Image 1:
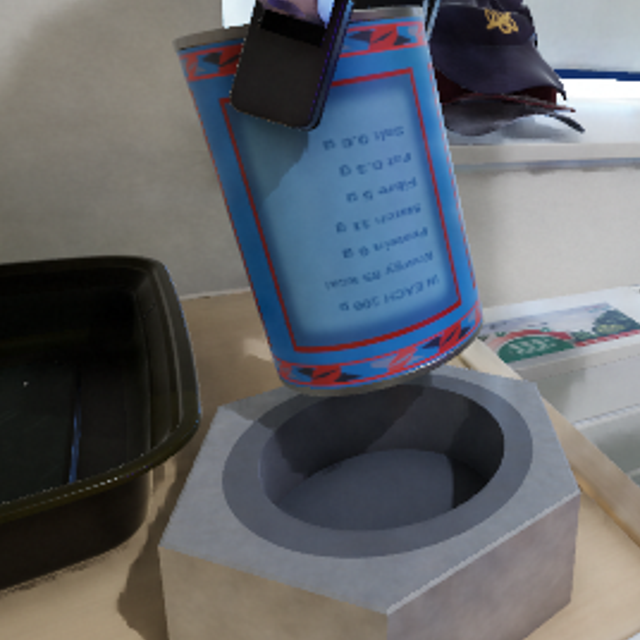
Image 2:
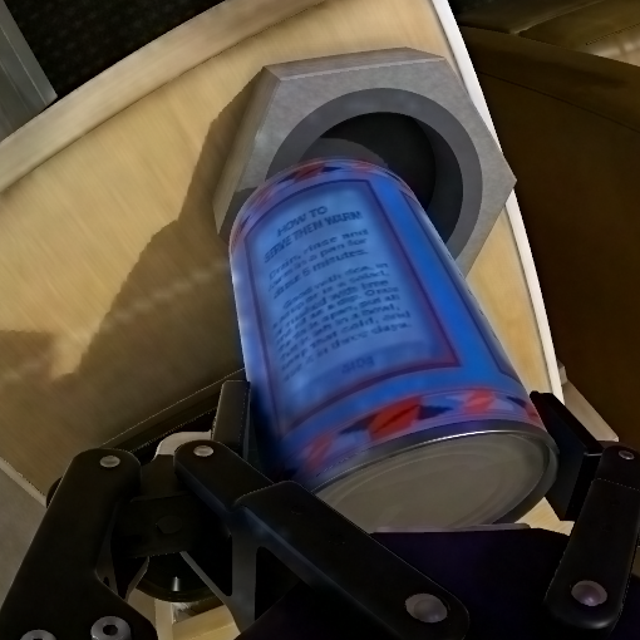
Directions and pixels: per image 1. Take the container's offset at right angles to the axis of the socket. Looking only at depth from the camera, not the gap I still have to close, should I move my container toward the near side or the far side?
Toward the near side.

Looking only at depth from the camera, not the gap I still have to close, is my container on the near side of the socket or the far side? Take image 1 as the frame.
It's on the far side.

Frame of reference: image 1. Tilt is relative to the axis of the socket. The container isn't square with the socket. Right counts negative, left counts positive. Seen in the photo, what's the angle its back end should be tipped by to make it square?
-12°
